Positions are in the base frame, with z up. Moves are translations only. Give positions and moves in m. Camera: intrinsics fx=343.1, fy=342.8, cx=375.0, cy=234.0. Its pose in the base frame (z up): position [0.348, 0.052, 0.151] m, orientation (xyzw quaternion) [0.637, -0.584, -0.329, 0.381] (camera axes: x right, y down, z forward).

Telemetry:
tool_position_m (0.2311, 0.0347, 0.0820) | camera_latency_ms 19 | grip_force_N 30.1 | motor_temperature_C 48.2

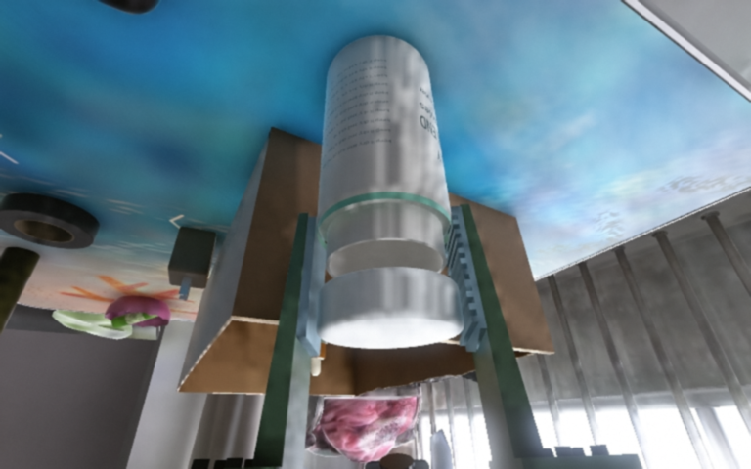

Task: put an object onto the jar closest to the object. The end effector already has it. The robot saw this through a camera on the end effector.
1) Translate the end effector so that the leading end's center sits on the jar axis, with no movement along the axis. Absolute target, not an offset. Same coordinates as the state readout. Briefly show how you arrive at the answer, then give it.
Now at (0.2311, 0.0347, 0.0820)
Move by (0.0074, 0.0015, 0.0000)
x: 0.2311 + 0.0074 = 0.2385
y: 0.0347 + 0.0015 = 0.0362
z: 0.0820 + 0.0000 = 0.0820
Final answer: (0.2385, 0.0362, 0.0820)
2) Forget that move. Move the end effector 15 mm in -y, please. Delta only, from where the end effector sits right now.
(0.0000, -0.0150, 0.0000)
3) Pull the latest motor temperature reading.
48.2 C
